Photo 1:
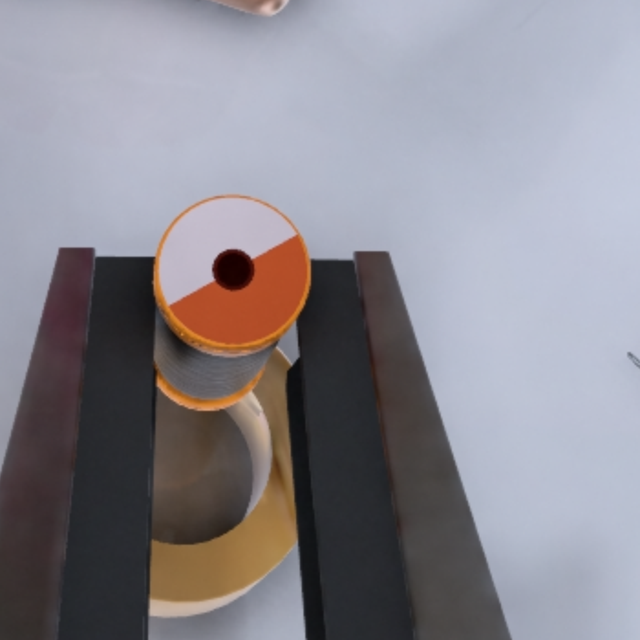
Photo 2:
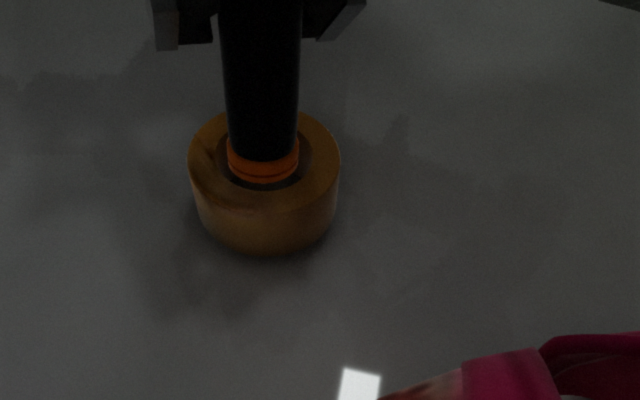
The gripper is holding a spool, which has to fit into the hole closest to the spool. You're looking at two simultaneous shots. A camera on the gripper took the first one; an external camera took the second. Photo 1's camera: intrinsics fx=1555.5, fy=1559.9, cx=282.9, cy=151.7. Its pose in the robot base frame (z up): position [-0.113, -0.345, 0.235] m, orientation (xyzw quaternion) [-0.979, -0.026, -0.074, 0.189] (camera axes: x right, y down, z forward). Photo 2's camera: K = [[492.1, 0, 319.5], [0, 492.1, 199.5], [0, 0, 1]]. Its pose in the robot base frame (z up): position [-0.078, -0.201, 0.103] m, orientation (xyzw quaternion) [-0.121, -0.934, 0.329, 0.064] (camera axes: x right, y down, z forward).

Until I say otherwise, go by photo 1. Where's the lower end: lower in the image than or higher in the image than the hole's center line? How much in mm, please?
12.4 mm higher
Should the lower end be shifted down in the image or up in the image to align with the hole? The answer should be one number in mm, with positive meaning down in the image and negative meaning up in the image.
12.4
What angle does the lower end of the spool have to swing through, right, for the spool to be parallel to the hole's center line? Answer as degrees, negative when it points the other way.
-3
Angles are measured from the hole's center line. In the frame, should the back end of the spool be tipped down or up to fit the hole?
up
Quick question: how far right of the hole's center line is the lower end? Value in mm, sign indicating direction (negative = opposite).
2.6
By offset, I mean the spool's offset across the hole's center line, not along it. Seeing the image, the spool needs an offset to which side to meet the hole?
The left
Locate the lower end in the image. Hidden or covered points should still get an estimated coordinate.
(206, 350)
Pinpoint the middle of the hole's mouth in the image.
(180, 447)
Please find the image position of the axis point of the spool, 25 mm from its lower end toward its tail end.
(216, 321)
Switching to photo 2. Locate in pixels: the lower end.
(263, 161)
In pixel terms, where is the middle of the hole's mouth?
(264, 153)
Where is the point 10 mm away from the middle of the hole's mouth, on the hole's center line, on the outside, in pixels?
(262, 127)
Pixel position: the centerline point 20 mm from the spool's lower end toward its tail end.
(261, 92)
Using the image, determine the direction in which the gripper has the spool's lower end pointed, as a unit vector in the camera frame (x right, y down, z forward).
[-0.06, 0.71, 0.70]
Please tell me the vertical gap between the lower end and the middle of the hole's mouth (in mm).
10.2
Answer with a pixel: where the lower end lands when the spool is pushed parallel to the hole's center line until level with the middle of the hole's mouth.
(265, 187)
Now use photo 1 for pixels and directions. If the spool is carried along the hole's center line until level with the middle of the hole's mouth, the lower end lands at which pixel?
(199, 367)
